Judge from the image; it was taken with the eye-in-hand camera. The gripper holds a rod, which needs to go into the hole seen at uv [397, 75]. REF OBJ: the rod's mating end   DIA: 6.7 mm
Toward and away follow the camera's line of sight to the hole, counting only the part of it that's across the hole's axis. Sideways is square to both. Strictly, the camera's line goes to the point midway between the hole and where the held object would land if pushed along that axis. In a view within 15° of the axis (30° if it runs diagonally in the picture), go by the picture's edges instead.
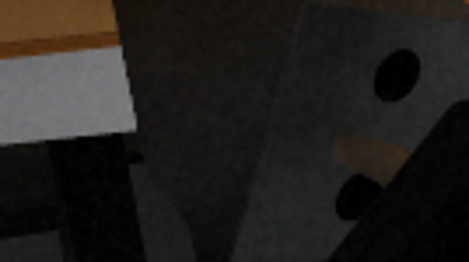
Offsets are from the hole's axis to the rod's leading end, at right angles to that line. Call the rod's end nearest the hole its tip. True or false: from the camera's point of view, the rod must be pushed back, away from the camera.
True

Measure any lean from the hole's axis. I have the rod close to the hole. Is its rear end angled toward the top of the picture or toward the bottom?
Top

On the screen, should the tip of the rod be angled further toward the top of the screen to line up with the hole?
Yes

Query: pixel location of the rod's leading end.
(345, 145)

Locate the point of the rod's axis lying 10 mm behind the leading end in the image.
(393, 166)

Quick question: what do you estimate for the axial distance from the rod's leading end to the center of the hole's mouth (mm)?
6.2

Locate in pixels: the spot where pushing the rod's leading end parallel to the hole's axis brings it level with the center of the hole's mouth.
(323, 127)

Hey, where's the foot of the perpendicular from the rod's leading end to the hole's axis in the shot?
(420, 92)

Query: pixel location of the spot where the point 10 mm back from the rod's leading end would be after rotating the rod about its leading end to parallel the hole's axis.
(384, 179)
